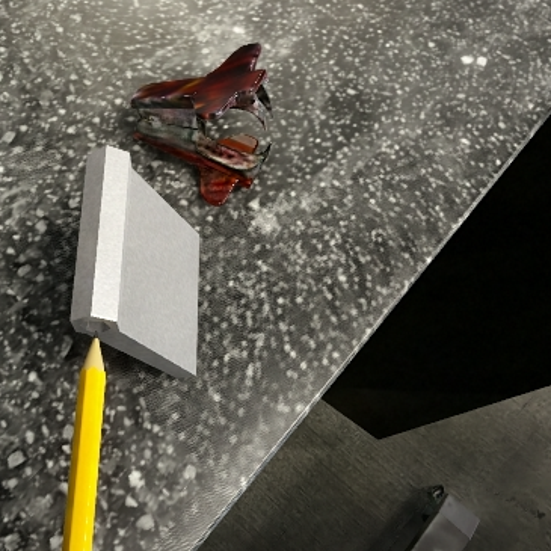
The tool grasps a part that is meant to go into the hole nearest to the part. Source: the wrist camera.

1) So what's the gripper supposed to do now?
Swing the part's rear end 5 degrees farther from the camera, pivoting on its leading end. Move the part 2 mm closer to the camera. Then push it straight in.
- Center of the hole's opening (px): [95, 326]
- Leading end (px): [96, 330]
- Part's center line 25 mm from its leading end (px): [89, 410]
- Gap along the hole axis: 0 mm
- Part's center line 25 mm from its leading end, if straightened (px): [89, 412]
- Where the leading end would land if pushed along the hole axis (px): [96, 329]
